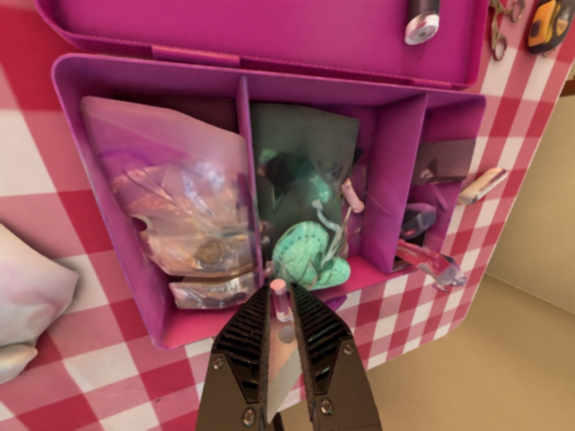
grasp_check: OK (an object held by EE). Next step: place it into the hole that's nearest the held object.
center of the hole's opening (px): [287, 334]
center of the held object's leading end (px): [284, 315]
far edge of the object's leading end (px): [283, 309]
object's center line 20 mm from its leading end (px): [281, 297]
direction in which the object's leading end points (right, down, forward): [0.10, 0.93, 0.36]
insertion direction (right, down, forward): [0.11, 0.92, 0.37]
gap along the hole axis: 16.4 mm
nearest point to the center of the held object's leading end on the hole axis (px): [285, 320]
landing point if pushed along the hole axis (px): [286, 329]
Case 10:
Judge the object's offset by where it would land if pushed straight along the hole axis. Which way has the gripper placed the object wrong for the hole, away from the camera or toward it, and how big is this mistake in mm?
Away from the camera, 4.3 mm.
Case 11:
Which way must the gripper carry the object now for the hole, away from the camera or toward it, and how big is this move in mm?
Toward the camera, 4.3 mm.
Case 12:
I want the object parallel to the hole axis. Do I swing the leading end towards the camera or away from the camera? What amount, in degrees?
1° away
